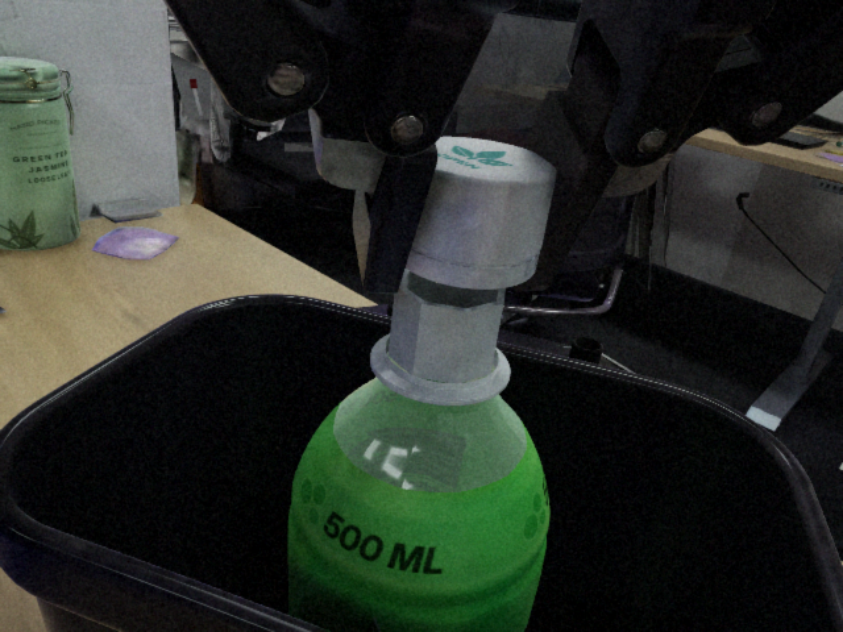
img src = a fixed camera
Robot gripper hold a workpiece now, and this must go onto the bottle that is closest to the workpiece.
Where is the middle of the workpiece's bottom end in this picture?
x=464, y=256
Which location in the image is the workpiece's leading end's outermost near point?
x=460, y=288
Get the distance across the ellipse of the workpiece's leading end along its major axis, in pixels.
144 px
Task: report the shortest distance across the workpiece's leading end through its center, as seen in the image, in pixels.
59 px
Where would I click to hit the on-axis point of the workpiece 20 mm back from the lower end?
x=479, y=160
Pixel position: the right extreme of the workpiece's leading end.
x=536, y=267
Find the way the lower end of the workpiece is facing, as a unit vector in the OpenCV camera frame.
[-0.11, 0.87, 0.49]
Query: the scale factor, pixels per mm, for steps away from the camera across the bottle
1.9
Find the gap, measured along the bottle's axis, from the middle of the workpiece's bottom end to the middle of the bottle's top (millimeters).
8 mm
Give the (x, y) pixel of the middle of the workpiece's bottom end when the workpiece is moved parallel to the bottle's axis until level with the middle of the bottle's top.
x=459, y=290
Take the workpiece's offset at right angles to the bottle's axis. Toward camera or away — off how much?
2 mm toward the camera.
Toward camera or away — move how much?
2 mm away from the camera.
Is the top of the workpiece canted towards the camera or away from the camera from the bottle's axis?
towards
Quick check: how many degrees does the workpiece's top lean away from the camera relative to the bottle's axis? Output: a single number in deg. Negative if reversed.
-2.2
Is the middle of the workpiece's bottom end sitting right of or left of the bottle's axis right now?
right
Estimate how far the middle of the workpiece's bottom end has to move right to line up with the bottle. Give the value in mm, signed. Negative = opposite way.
-2
